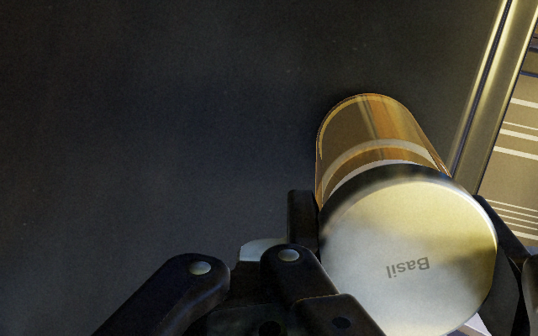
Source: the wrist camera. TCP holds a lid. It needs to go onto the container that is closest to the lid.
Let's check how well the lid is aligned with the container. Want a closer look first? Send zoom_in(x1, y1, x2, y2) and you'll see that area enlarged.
zoom_in(210, 46, 500, 336)
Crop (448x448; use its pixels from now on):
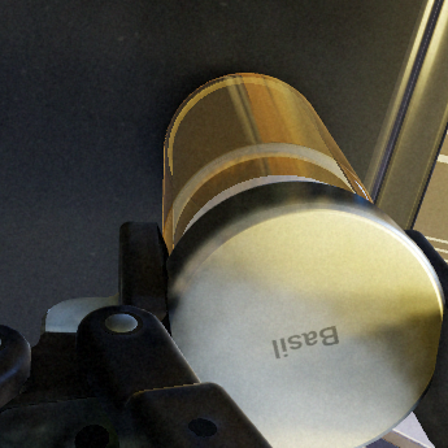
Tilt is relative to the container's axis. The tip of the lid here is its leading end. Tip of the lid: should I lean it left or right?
Right.
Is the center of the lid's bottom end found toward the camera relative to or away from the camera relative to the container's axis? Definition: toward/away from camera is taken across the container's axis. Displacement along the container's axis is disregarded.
Toward
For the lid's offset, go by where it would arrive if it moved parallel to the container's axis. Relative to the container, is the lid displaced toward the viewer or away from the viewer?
Toward the viewer
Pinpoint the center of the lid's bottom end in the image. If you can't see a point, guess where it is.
(287, 305)
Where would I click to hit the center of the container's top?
(271, 250)
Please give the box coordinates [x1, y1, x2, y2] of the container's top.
[166, 150, 379, 344]
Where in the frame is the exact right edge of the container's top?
(377, 223)
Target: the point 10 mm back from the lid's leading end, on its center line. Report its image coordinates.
(300, 332)
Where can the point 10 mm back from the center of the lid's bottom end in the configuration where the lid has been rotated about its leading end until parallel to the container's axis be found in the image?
(295, 334)
